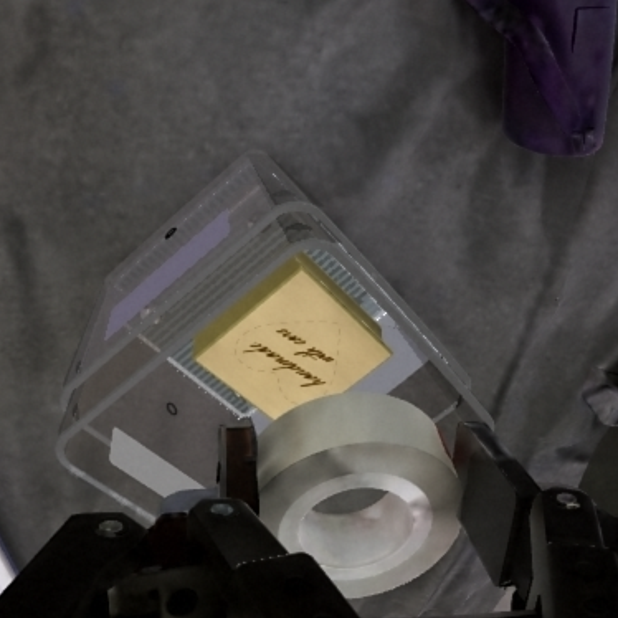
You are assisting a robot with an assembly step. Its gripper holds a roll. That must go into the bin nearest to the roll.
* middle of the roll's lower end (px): (345, 475)
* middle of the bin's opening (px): (287, 445)
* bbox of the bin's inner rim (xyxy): [52, 236, 495, 582]
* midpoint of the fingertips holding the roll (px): (353, 460)
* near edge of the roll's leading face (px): (325, 394)
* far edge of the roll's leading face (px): (360, 543)
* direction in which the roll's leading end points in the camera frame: [0.02, -0.53, 0.85]
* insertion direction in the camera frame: [-0.07, -0.58, 0.81]
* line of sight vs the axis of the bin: 45 degrees
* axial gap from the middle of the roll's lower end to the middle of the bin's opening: 0.0259 m
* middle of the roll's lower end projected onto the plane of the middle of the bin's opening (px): (324, 409)
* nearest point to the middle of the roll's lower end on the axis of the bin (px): (303, 512)
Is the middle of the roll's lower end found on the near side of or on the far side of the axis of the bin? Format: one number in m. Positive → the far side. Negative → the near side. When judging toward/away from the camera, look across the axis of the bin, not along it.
-0.0097
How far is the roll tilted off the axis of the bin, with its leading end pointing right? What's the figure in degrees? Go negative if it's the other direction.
4
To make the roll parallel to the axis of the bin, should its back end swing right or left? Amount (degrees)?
4 degrees right
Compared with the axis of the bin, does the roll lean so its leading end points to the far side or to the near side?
far side
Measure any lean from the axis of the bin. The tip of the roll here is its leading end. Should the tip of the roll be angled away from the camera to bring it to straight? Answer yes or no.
no
